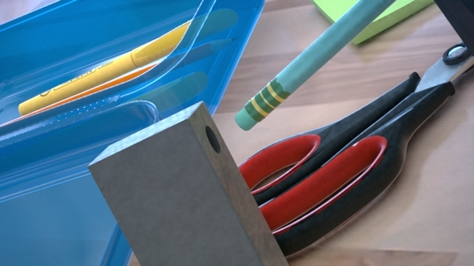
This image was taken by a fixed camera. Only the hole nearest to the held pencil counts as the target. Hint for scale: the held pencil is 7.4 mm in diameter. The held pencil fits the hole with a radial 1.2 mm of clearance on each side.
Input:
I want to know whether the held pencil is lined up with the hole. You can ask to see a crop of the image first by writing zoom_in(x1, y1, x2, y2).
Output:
zoom_in(150, 10, 320, 180)
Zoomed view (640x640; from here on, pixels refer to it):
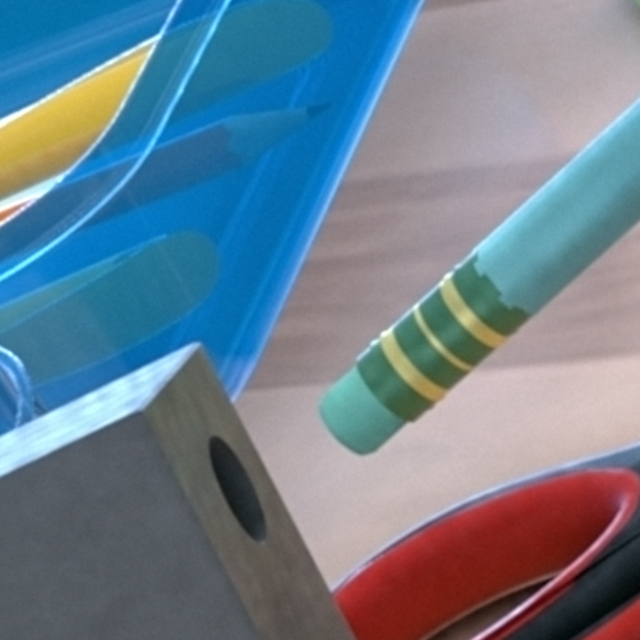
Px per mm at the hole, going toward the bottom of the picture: 12.0
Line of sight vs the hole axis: 75 degrees
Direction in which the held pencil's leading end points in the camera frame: [-0.70, 0.63, 0.34]
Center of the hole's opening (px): [237, 489]
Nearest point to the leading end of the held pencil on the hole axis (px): [337, 442]
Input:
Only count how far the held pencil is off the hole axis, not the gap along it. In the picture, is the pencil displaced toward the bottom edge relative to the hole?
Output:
No
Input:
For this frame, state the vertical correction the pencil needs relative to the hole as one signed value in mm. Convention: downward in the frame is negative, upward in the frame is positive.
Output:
-0.7 mm
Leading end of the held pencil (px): [340, 431]
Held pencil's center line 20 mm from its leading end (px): [511, 276]
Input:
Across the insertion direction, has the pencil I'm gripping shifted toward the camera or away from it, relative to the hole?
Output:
It has shifted away from the camera.
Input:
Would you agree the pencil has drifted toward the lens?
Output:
No
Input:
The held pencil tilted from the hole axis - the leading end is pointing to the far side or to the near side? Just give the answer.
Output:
Far side
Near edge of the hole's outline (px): [223, 496]
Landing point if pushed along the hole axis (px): [241, 478]
